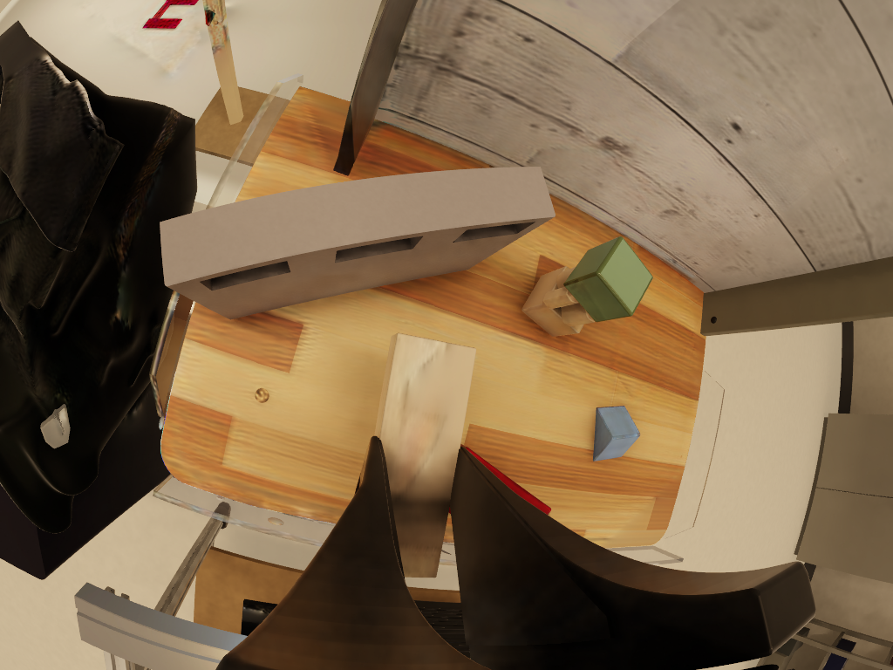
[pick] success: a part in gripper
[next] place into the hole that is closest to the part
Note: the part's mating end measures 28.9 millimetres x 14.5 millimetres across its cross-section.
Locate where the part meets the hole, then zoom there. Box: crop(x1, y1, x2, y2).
crop(260, 130, 790, 660)
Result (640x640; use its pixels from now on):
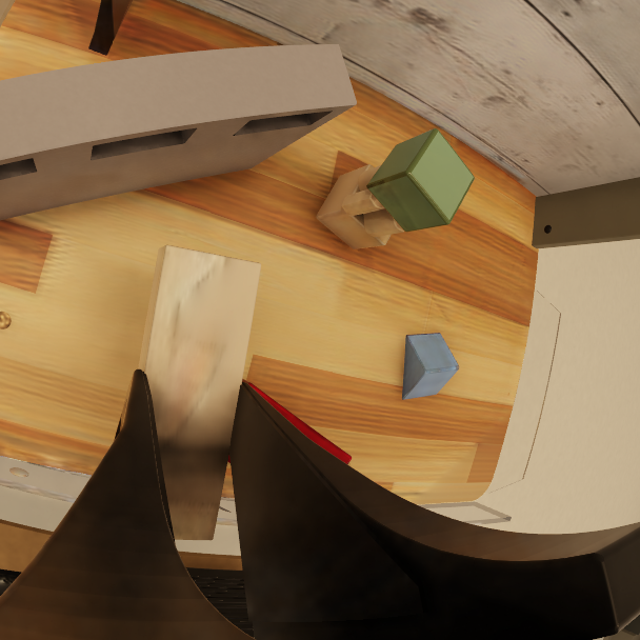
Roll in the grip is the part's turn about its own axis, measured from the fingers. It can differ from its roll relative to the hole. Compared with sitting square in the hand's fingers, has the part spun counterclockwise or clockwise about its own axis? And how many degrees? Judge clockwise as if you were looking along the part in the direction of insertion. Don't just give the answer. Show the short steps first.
Across its leading end, its midline runs from (162, 245) to (253, 263)
Square in the fingers, that would run from (162, 245) to (254, 263)
So it's rolled about 1° clockwise
Answer: clockwise, 1°
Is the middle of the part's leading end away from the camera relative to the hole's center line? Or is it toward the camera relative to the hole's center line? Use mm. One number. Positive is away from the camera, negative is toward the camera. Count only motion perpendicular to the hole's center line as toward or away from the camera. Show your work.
Leading end at (209, 254), hole at (142, 144)
Gap along the axis ≈ 36.6 mm
Pushed straight in, it lands at (181, 138)
Its miss has a component of 2.9 px away from the camera
Scale that way ≈ 0.81 px/mm
Offset = 2.9 / 0.81 = 3.6 mm
Answer: 3.6
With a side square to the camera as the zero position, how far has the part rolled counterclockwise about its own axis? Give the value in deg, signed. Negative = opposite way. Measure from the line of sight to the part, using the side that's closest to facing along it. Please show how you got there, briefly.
Across its leading end, its midline runs from (162, 245) to (253, 263)
Square to the camera, that would run from (161, 246) to (256, 263)
So it's rolled about 14° clockwise
Answer: -14
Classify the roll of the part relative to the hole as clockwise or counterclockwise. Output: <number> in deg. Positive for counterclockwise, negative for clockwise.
2
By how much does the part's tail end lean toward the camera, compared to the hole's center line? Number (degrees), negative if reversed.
5
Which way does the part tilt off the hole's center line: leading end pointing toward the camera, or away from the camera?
away
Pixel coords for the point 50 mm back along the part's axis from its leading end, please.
(181, 417)
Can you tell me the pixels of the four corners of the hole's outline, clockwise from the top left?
(92, 145), (197, 127), (184, 143), (90, 160)
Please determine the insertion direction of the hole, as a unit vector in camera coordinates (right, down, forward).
[-0.23, -0.97, 0.00]
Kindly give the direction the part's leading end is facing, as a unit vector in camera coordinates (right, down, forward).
[0.17, -0.98, 0.11]
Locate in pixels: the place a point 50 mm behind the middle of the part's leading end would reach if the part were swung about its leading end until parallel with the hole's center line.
(247, 410)
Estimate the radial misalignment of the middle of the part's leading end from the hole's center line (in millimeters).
12.5 mm
